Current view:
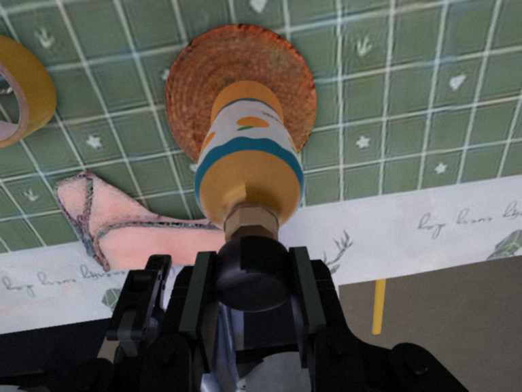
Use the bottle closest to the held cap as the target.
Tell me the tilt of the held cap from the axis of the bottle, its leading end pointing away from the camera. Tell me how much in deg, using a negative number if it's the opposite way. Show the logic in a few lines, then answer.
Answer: Leading end at [252, 256]
10 mm back along its center line: [253, 276]
If it were straight, that would be at [253, 274]
The difference has a component of 3.2 px away from the camera
At about 1.84 px/mm, that's 3.2 / 1.84 = 1.7 mm
Its tail end leans asin(1.7 / 10) = 10° that way, so its leading end points toward the camera
So: -10

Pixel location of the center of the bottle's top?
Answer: [251, 244]

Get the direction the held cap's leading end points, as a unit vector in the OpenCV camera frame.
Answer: [-0.04, -0.66, 0.75]

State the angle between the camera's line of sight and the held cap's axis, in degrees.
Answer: 53°

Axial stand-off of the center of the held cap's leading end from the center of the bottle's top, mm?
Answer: 7.9 mm

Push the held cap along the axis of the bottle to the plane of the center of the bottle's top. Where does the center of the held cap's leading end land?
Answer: [252, 243]

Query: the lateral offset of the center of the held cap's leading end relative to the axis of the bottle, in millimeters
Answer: 0.4 mm
